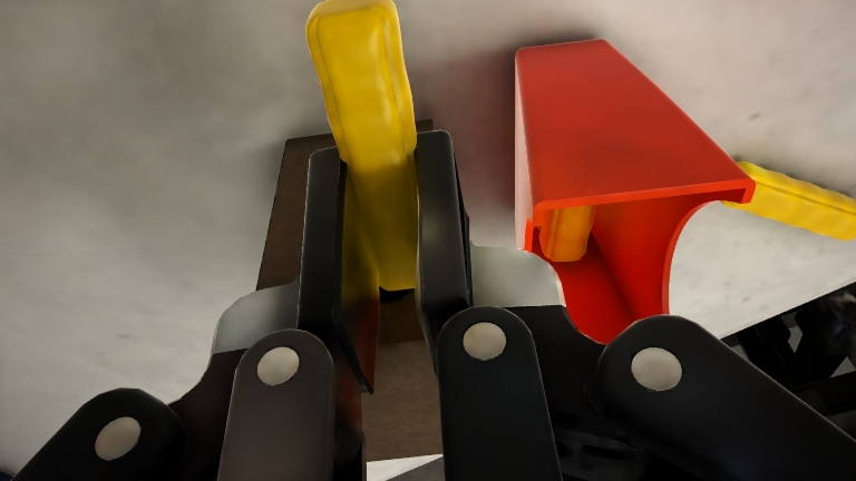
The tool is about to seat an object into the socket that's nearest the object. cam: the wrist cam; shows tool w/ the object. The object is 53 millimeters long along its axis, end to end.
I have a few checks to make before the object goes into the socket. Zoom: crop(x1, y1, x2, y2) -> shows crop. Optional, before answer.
crop(250, 0, 650, 400)
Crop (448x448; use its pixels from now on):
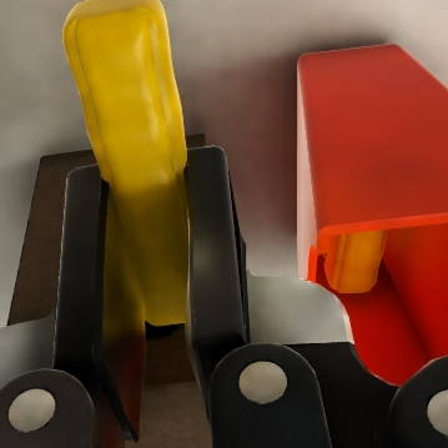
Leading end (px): (176,307)
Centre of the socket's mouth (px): (146,312)
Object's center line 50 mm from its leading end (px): (113,26)
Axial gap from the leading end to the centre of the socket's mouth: 5.0 mm
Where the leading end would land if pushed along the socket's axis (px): (180,325)
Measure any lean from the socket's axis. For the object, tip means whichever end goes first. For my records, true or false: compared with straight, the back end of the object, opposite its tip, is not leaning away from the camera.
False
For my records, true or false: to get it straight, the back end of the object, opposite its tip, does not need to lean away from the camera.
True
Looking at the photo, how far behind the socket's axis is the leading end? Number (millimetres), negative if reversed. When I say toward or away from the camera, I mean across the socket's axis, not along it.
-5.2
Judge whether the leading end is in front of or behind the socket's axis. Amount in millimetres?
In front, 5.2 mm
